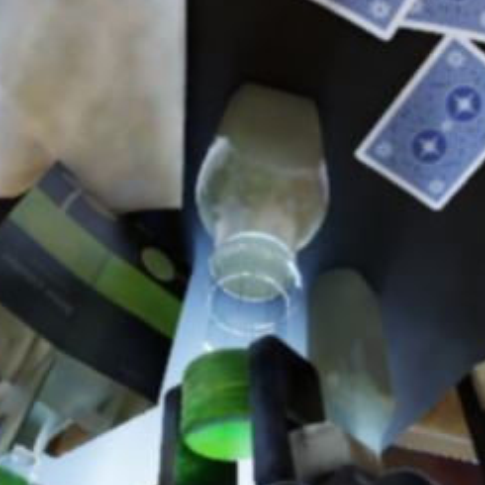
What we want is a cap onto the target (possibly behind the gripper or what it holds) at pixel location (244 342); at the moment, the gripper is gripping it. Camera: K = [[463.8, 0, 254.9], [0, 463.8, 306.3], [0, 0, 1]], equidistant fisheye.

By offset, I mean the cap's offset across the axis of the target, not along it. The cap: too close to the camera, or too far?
Too far
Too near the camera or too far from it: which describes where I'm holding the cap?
Too far from it.
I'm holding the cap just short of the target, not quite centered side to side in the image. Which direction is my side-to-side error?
Leftward.
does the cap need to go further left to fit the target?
no
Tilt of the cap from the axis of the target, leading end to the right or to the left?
left
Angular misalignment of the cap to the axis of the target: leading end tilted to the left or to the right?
left
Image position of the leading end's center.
(232, 378)
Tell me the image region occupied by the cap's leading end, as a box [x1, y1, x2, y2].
[182, 346, 283, 404]
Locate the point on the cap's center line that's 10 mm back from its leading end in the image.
(234, 411)
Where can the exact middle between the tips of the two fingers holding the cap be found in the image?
(239, 378)
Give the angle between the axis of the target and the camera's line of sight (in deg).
47 degrees
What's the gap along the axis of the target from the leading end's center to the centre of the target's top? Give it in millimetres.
3.5 mm
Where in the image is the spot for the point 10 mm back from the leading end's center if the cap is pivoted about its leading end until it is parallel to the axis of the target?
(228, 410)
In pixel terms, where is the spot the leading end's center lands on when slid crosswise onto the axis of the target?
(242, 353)
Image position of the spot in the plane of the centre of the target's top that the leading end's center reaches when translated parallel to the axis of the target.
(234, 367)
